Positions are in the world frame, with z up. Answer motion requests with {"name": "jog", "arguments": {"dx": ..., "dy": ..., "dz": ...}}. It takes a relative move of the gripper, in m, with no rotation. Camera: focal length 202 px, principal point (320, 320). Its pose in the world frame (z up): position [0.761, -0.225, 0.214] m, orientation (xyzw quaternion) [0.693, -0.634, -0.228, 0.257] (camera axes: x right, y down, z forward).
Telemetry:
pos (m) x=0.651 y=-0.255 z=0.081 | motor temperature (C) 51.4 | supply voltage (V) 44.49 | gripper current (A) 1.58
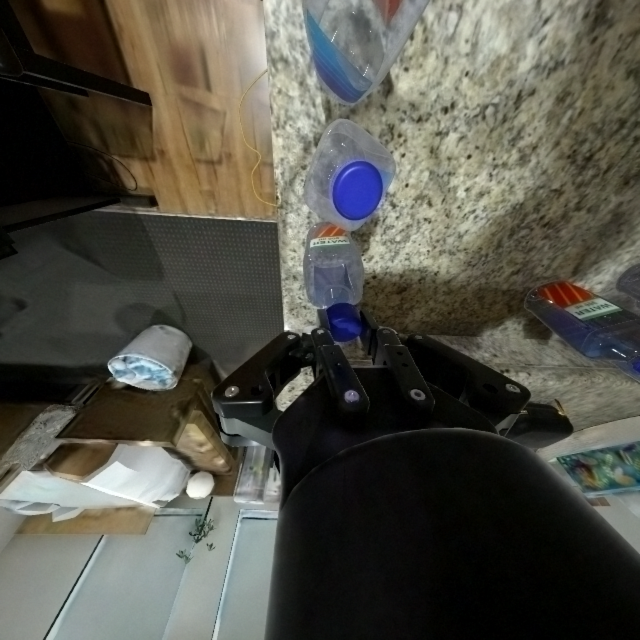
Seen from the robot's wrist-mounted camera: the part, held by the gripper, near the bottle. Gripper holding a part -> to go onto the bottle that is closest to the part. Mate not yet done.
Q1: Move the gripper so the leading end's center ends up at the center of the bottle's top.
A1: {"name": "jog", "arguments": {"dx": -0.001, "dy": 0.002, "dz": -0.012}}
